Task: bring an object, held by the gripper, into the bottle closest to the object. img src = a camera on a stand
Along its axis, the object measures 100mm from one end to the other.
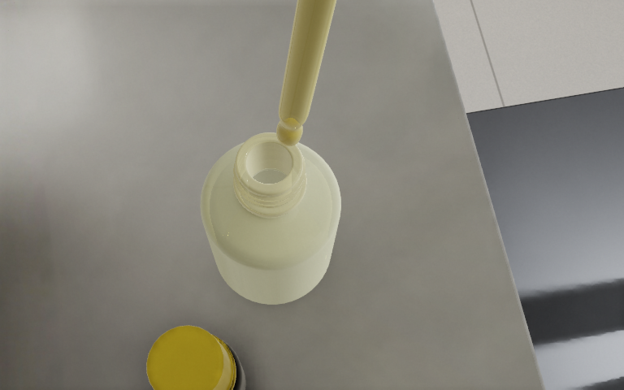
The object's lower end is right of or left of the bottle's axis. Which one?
right
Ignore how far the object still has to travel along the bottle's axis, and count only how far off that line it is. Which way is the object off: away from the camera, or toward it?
away
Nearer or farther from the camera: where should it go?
nearer
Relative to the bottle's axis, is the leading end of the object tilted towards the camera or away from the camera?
towards
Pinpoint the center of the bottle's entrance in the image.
(269, 162)
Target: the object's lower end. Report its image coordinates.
(287, 139)
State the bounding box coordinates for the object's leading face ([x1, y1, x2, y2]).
[276, 129, 299, 149]
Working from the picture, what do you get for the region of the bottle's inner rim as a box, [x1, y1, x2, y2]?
[246, 141, 291, 183]
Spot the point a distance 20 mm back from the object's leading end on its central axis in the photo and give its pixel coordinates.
(298, 88)
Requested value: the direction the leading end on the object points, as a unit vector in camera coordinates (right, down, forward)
[-0.14, 0.46, 0.88]
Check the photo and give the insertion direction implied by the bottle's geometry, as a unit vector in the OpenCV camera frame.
[-0.04, 0.36, 0.93]
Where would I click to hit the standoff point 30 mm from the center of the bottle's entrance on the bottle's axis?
(266, 103)
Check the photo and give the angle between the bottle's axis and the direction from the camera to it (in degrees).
23.8
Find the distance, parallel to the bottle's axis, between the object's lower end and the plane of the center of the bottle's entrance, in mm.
8.9 mm
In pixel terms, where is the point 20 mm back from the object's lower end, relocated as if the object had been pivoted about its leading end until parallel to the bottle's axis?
(288, 97)
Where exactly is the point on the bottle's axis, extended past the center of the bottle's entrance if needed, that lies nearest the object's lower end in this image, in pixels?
(268, 146)
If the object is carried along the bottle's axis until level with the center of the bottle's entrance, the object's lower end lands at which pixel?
(287, 154)
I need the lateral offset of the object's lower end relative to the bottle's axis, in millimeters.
4.9
